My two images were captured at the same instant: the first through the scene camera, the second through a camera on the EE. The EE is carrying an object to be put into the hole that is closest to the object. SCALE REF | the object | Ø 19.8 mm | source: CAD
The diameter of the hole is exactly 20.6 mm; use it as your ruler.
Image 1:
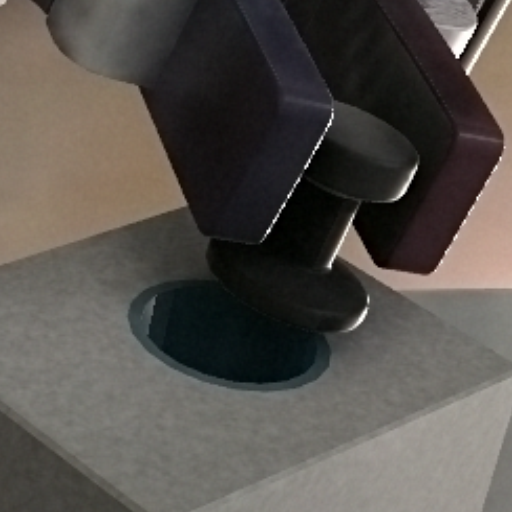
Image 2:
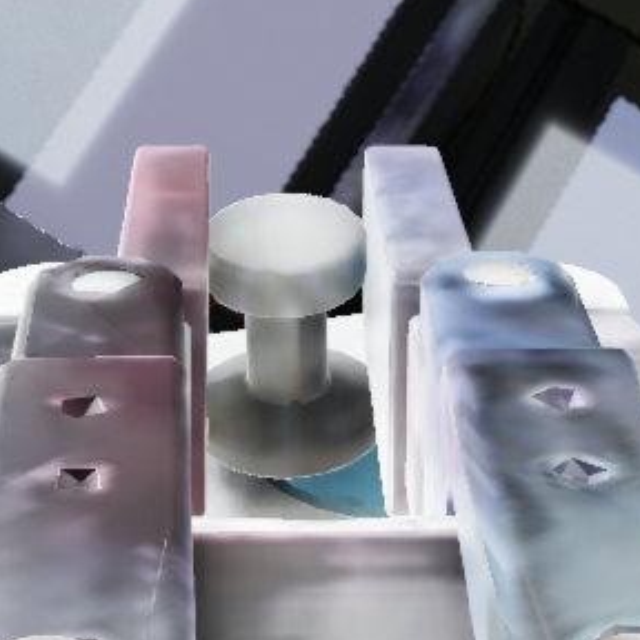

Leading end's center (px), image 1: [281, 288]
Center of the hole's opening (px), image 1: [229, 333]
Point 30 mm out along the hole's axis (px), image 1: [283, 106]
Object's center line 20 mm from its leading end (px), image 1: [349, 144]
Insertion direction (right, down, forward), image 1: [-0.14, 0.90, 0.42]
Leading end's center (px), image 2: [289, 422]
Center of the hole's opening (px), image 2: [349, 443]
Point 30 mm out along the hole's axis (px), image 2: [407, 189]
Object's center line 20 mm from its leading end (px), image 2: [283, 248]
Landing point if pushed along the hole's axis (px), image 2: [282, 454]
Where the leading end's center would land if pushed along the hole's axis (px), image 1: [274, 317]
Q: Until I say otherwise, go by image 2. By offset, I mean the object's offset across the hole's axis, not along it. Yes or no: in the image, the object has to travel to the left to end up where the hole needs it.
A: No
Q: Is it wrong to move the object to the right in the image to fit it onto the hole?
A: No
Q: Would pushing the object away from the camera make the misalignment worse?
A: No
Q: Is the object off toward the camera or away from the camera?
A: toward the camera
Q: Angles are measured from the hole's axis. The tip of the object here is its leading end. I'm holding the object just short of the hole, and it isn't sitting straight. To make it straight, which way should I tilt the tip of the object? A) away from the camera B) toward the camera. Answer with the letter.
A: B
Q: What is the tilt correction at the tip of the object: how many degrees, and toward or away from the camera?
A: 2° toward the camera
